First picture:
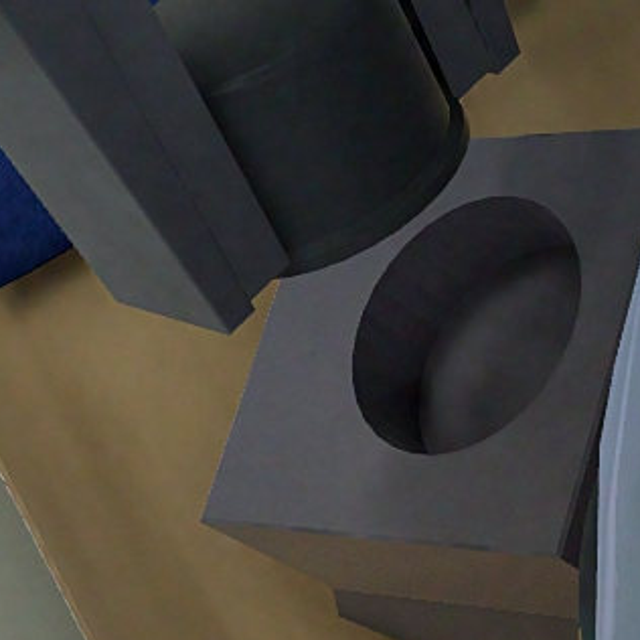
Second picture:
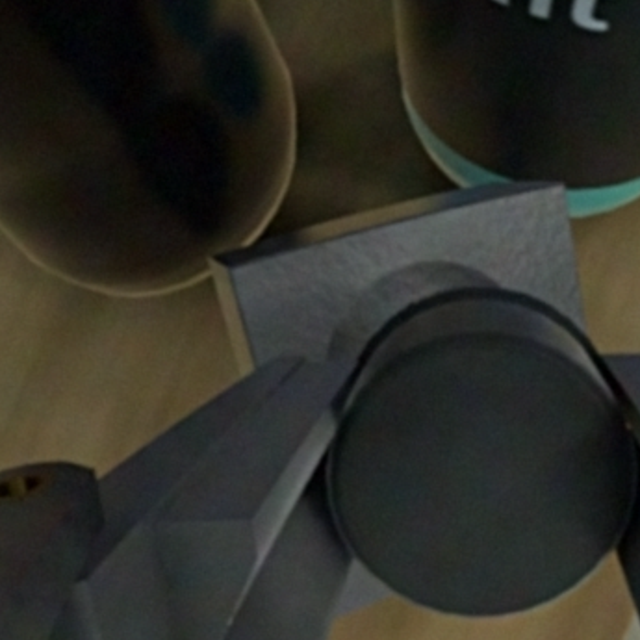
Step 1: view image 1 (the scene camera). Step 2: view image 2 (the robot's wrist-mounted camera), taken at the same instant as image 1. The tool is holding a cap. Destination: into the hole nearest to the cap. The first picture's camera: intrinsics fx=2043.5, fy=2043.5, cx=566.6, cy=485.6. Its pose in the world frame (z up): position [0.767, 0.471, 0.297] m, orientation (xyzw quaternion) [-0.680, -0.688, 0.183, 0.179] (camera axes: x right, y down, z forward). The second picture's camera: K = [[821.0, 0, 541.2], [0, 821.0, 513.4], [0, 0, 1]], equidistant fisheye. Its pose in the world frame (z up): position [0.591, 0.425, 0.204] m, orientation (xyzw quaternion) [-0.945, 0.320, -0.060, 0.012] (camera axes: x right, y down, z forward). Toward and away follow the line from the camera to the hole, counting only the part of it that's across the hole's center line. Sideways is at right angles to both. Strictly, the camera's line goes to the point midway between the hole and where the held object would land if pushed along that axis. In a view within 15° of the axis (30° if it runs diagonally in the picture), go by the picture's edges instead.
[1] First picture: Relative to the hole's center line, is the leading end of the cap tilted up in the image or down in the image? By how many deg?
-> Down, 22.3°
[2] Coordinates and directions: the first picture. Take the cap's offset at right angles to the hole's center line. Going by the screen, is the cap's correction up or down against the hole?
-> The correction is down on the screen.
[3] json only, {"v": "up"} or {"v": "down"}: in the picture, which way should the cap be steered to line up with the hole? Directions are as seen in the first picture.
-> {"v": "down"}
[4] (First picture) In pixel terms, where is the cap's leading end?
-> (331,180)
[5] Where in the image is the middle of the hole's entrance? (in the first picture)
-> (462,323)
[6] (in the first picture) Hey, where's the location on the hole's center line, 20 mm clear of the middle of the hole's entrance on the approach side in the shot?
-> (371,259)
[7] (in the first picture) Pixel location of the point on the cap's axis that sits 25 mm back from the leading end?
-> (241,15)
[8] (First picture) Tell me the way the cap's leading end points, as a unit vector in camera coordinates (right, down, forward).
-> [0.36, 0.69, 0.63]
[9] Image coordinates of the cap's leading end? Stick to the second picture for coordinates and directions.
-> (479,420)
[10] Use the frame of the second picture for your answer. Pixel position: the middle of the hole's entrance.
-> (432,372)
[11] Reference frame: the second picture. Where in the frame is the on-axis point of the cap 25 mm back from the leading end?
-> (482,487)
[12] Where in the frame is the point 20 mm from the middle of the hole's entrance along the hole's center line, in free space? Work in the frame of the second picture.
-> (479,397)
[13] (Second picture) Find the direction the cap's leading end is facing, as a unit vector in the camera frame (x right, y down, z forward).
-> [-0.09, -0.40, 0.91]
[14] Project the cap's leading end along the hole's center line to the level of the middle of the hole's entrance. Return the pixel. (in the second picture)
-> (403,375)
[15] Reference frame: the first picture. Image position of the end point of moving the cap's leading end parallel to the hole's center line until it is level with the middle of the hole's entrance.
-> (479,289)
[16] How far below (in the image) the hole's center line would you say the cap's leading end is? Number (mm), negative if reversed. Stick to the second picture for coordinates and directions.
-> 2.9
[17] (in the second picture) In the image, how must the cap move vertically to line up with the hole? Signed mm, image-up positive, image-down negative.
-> +2.9 mm
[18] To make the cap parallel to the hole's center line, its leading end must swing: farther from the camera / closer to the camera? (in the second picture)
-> Closer
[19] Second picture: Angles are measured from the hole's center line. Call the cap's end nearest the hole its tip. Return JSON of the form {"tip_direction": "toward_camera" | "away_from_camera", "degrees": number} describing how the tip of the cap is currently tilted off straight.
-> {"tip_direction": "away_from_camera", "degrees": 19.2}
